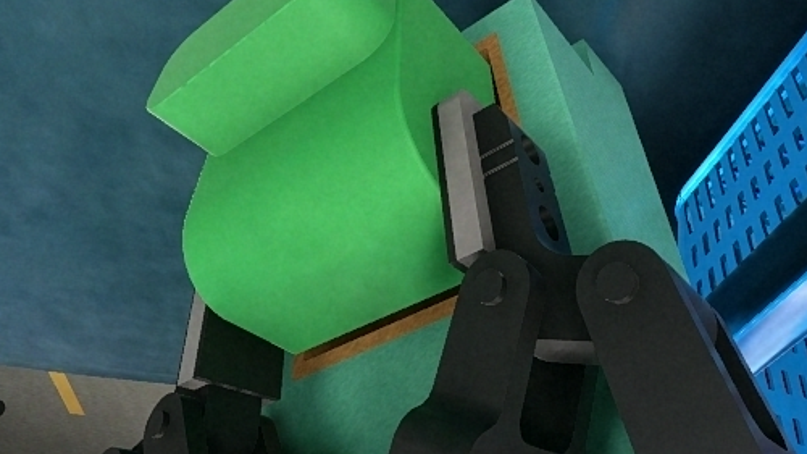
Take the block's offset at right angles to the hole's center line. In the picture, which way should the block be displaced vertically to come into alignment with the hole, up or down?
Up
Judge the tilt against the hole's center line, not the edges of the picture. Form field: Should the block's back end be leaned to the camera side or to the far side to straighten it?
The back end should be leaned 5° to the camera side.
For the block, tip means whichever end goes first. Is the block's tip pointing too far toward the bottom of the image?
Yes
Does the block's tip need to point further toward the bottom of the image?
No
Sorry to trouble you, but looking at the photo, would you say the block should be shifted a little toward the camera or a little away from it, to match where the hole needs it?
away
